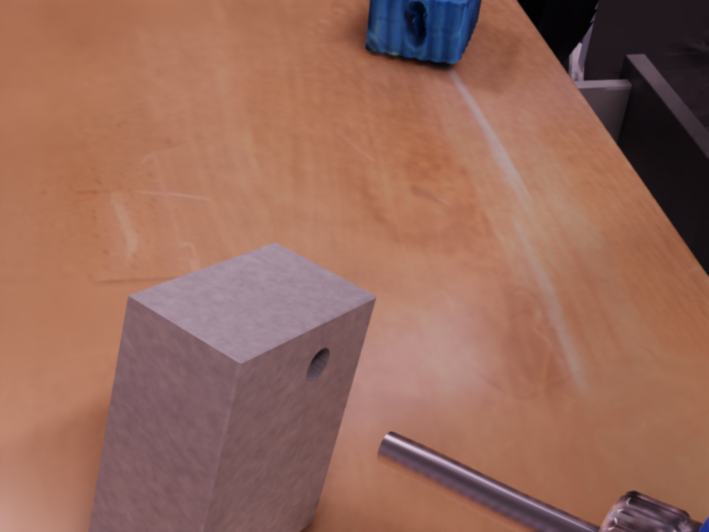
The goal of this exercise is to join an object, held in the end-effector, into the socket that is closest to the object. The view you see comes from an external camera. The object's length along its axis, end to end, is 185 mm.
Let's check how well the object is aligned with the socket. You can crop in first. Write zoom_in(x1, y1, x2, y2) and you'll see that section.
zoom_in(220, 192, 560, 532)
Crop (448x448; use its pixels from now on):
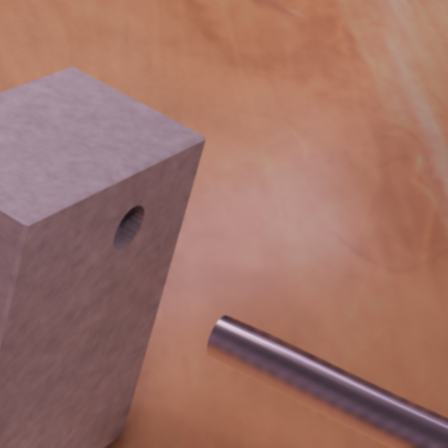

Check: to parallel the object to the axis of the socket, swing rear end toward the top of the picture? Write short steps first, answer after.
Leading end at (218, 336)
30 mm back along its center line: (374, 406)
If it were straight, that would be at (366, 425)
The difference has a component of 20.5 px toward the top of the picture
At about 6.14 px/mm, that's 20.5 / 6.14 = 3.3 mm
Its rear end leans asin(3.3 / 30) = 6° that way, so its leading end points toward the bottom of the picture
=> No

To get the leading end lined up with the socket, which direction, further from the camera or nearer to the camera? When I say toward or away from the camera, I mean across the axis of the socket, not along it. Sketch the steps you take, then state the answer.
Leading end at (218, 336), socket at (128, 227)
Gap along the axis ≈ 27.0 mm
Pushed straight in, it lands at (97, 262)
Its miss has a component of 9.5 px nearer to the camera
Scale that way ≈ 2.28 px/mm
Offset = 9.5 / 2.28 = 4.2 mm
=> Further

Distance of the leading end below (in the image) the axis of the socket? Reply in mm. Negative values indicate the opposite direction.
8.4

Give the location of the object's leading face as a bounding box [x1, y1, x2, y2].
[206, 315, 229, 356]

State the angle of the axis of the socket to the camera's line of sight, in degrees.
66°

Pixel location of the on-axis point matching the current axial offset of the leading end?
(249, 298)

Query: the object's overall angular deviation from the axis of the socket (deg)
7°
